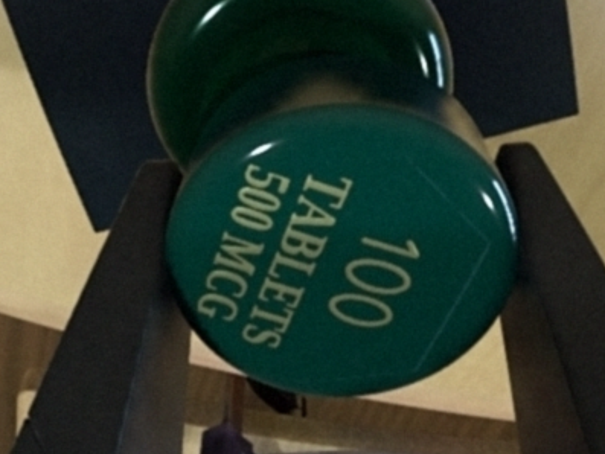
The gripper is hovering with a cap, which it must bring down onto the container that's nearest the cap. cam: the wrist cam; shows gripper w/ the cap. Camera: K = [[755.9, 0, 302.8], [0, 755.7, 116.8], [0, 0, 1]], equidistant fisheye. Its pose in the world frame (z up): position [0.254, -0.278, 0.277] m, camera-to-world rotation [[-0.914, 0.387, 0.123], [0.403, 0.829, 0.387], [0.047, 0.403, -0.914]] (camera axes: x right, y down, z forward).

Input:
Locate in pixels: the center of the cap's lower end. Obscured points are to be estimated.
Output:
(340, 196)

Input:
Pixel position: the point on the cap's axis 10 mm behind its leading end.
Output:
(342, 239)

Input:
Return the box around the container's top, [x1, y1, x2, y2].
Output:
[193, 49, 426, 257]

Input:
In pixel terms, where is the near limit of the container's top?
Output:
(292, 49)

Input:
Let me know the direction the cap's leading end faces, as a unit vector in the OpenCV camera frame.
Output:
[0.02, -0.41, 0.91]

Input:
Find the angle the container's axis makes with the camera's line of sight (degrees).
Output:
27

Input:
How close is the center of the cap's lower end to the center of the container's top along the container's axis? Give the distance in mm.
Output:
4.2 mm

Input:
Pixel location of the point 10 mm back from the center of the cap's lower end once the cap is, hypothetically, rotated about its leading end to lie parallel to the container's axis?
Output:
(347, 238)

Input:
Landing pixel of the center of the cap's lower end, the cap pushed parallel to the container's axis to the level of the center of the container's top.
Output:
(337, 181)

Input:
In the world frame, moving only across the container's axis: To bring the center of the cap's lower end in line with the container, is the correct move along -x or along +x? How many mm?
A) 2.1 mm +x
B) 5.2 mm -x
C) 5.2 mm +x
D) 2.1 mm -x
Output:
A

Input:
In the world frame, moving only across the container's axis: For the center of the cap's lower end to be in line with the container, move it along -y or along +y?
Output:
-y

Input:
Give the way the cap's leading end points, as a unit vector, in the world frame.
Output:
[-0.07, 0.02, -1.00]

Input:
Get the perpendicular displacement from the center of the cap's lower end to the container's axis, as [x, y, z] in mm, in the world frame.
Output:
[2.1, -4.3, 0.0]

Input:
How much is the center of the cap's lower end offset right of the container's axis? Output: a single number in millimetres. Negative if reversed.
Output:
3.2

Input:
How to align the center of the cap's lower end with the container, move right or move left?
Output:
Left

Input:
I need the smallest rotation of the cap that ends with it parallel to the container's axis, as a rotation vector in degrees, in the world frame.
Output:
[-1, -4, 0]

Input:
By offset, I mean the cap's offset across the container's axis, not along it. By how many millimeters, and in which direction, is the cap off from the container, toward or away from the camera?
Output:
3.6 mm away from the camera

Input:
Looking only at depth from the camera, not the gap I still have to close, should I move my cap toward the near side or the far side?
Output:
Toward the near side.

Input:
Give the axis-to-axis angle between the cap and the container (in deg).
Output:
4
